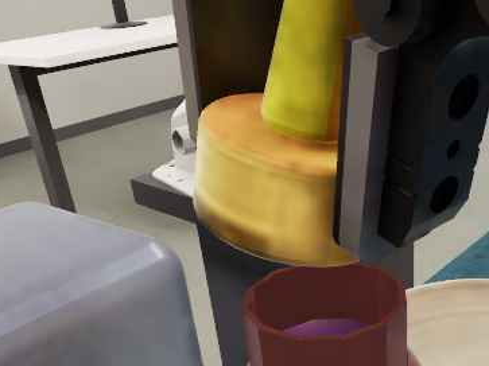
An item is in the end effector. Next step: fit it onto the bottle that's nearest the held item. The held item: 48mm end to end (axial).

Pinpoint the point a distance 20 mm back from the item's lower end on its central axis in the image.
(309, 123)
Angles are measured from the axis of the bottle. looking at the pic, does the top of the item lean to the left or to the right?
right
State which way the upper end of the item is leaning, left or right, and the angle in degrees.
Right, 14 degrees
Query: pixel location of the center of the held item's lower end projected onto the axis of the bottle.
(318, 226)
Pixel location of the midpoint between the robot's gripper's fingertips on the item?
(308, 160)
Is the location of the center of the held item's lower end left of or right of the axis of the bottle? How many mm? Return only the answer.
5.1 mm left
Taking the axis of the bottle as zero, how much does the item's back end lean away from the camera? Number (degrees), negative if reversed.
-6
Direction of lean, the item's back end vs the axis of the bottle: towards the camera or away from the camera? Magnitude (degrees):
6 degrees towards
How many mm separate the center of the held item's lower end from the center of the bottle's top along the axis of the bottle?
15.7 mm
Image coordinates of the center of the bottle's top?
(324, 295)
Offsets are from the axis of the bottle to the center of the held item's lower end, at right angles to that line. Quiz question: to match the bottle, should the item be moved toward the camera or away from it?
Toward it
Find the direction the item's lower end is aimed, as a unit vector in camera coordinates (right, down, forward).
[-0.18, 0.80, 0.58]
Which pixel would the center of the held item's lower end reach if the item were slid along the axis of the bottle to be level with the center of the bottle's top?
(299, 284)
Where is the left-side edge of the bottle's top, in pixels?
(241, 302)
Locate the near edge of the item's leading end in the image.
(292, 268)
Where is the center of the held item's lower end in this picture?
(292, 217)
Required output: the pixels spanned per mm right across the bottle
4.7
